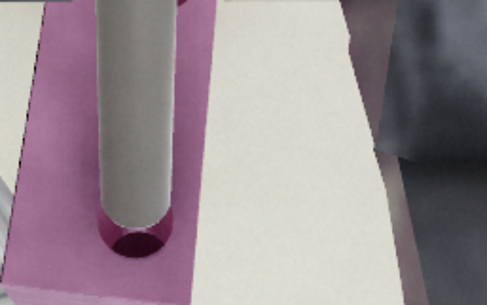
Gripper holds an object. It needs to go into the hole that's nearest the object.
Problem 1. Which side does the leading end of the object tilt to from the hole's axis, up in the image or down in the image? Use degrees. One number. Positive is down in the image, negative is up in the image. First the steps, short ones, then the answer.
Leading end at x=135, y=205
30 mm back along its center line: x=135, y=68
If it were straight, that would be at x=130, y=153
The difference has a component of 92.1 px up in the image
At about 6.97 px/mm, that's 92.1 / 6.97 = 13.2 mm
Its tail end leans asin(13.2 / 30) = 26° that way, so its leading end points down in the image
Final answer: 26

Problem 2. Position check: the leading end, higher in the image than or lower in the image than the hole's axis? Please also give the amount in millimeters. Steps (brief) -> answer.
Leading end at x=135, y=205, hole at x=135, y=219
Gap along the axis ≈ 6.6 mm
Pushed straight in, it lands at x=136, y=215
Its miss has a component of 4.0 px up in the image
Scale that way ≈ 6.16 px/mm
Offset = 4.0 / 6.16 = 0.6 mm
Final answer: Higher, 0.6 mm

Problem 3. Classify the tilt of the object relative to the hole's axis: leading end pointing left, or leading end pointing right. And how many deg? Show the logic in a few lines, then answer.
Leading end at x=135, y=205
30 mm back along its center line: x=135, y=68
If it were straight, that would be at x=130, y=153
The difference has a component of 6.4 px right
At about 7.25 px/mm, that's 6.4 / 7.25 = 0.9 mm
Its tail end leans asin(0.9 / 30) = 2° that way, so its leading end points left
Final answer: Left, 2°
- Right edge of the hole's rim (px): x=173, y=218
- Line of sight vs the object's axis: 39°
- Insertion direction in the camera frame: [0.06, 0.45, 0.89]
